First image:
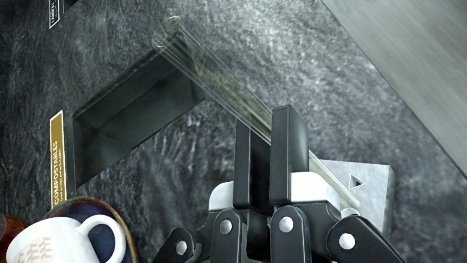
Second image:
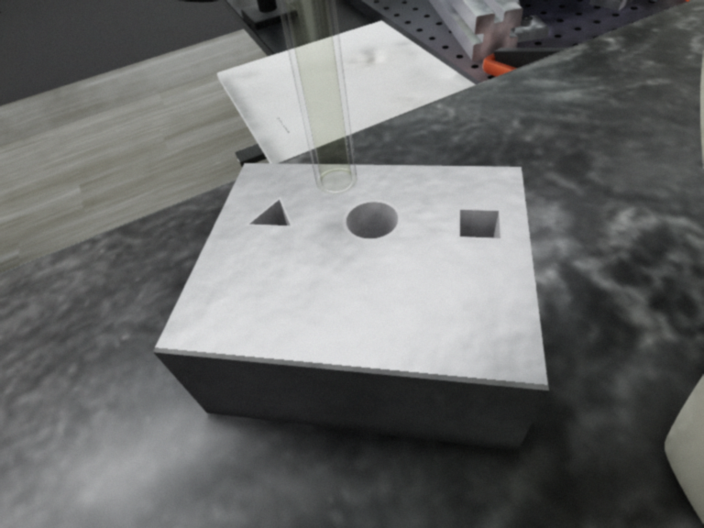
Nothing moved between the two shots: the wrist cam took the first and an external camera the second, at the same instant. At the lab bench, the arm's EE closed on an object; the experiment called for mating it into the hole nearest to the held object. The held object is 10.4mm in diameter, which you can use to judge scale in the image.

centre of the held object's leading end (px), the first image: (353, 204)
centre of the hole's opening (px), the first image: (349, 218)
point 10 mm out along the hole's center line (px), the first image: (346, 215)
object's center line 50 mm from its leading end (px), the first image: (333, 186)
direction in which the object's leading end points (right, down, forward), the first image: [0.50, 0.38, 0.78]
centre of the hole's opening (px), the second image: (372, 219)
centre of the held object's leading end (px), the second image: (336, 181)
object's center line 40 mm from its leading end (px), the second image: (308, 14)
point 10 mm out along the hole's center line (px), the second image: (369, 190)
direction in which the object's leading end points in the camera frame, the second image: [0.11, 0.64, 0.76]
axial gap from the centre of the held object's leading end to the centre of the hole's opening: 10 mm
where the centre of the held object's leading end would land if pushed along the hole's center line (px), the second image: (341, 209)
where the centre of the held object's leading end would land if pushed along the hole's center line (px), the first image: (356, 207)

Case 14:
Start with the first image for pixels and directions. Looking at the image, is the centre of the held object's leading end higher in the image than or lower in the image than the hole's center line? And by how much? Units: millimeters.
higher, 7 mm

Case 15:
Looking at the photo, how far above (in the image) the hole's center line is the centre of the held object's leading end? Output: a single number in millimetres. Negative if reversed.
7

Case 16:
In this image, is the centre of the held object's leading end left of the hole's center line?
no

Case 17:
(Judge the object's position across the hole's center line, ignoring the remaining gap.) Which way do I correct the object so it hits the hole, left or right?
left
